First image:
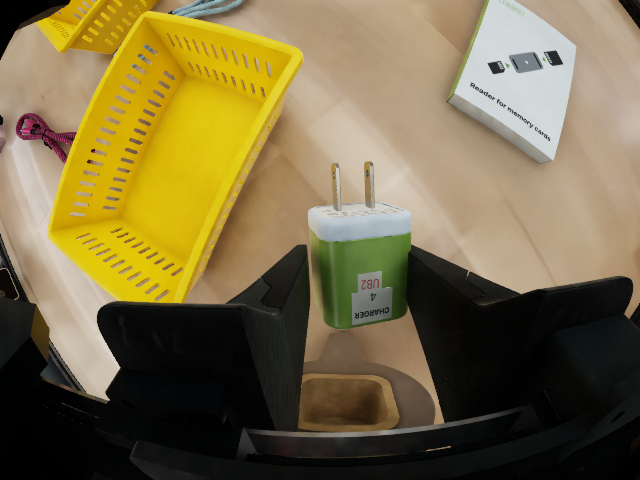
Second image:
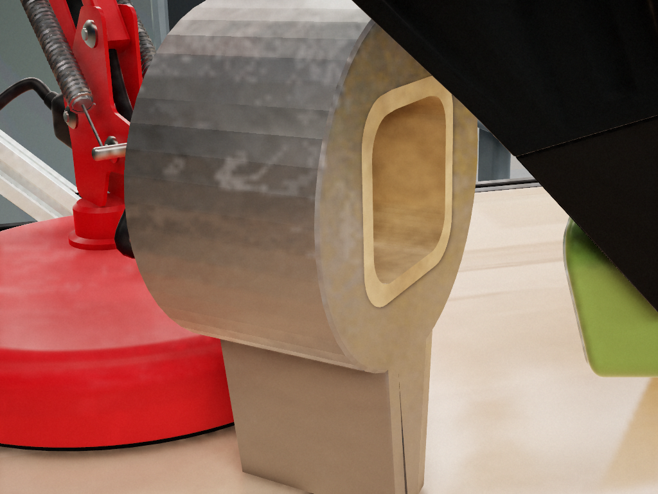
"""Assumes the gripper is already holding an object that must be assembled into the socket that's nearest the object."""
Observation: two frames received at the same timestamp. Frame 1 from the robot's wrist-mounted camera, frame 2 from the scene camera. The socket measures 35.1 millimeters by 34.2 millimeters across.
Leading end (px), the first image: (359, 307)
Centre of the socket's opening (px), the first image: (342, 399)
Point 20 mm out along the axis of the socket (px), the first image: (344, 357)
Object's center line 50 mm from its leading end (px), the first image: (355, 179)
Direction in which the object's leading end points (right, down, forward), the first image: [0.06, 0.96, 0.26]
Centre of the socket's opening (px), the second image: (412, 187)
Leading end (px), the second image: (587, 267)
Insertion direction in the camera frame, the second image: [-0.87, -0.13, 0.48]
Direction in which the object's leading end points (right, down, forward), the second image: [-0.88, 0.07, 0.47]
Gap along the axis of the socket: 37.2 mm
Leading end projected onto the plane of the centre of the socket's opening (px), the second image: (401, 241)
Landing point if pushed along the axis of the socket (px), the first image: (353, 387)
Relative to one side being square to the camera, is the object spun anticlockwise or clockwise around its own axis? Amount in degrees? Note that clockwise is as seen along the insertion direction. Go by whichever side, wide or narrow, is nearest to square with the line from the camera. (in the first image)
Anticlockwise, 18°
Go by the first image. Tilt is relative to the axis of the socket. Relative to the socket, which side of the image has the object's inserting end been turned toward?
Right
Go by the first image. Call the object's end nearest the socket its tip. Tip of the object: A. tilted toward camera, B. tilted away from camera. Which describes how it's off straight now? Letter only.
B
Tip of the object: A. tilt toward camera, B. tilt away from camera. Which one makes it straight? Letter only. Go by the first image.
A
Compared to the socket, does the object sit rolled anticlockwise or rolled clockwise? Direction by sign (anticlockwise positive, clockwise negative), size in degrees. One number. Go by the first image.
+15
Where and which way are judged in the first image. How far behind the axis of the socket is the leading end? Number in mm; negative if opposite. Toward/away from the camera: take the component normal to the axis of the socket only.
+10.2
